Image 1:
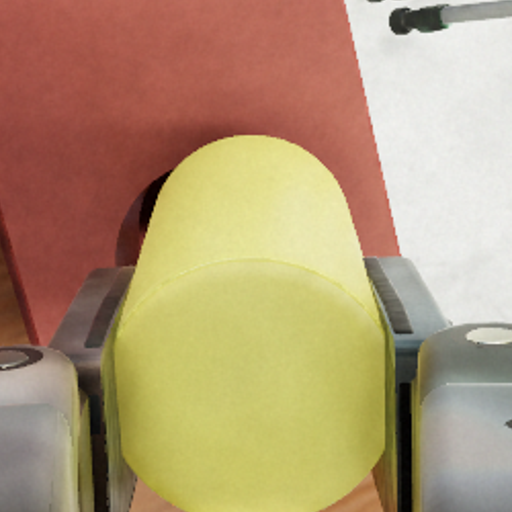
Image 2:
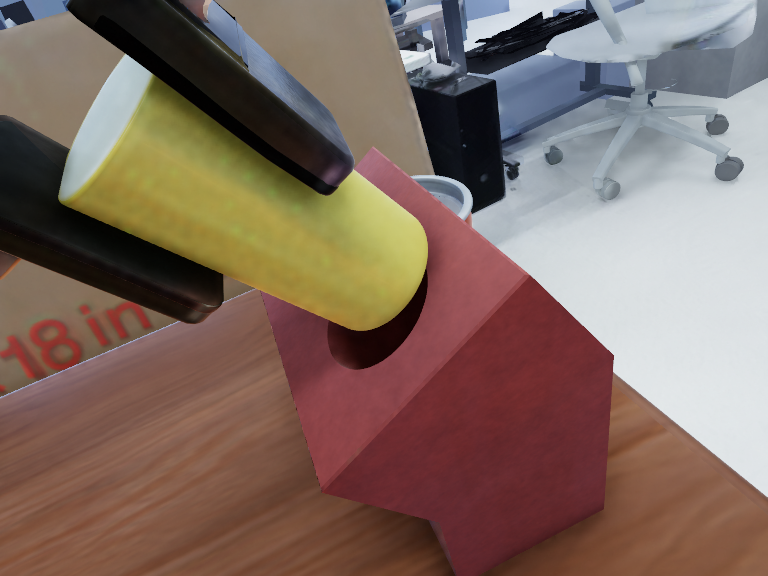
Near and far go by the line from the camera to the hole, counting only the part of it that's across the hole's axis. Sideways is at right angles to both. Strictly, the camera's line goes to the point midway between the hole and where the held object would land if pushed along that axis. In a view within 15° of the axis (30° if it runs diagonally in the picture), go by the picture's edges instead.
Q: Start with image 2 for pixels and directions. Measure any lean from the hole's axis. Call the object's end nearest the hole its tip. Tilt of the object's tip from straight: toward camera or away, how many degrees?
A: Away, 7°
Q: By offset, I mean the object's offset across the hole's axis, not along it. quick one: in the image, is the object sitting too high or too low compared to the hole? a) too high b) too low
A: a
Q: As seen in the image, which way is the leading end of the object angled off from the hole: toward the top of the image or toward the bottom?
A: top
